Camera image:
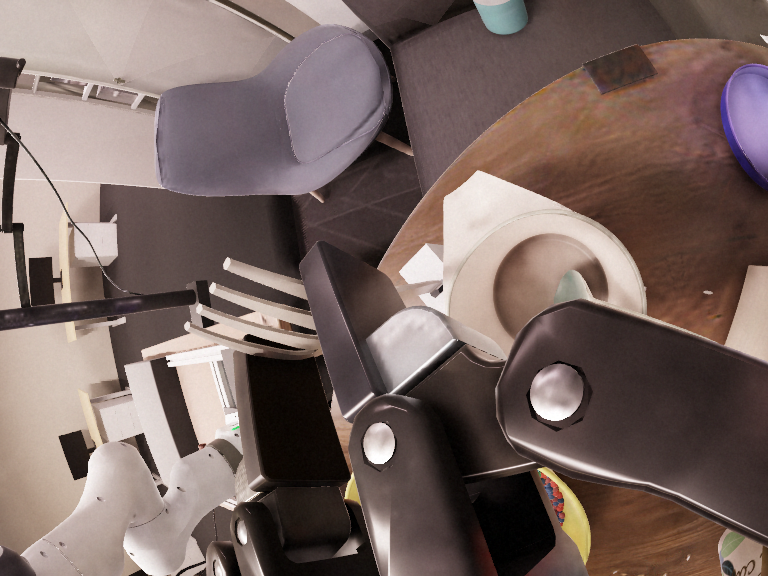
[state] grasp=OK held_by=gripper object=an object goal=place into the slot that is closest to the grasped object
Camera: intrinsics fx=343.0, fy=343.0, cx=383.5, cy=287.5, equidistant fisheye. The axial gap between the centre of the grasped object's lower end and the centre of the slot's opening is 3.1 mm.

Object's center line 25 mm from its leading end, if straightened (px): (418, 289)
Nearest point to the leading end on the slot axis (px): (436, 289)
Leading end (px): (435, 286)
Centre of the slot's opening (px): (438, 288)
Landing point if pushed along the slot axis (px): (437, 286)
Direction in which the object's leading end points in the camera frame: [0.37, -0.07, 0.93]
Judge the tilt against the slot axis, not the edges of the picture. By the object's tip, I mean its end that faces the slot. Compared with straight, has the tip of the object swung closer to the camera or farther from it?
farther
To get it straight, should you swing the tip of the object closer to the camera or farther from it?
closer
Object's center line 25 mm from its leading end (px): (424, 289)
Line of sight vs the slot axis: 21 deg
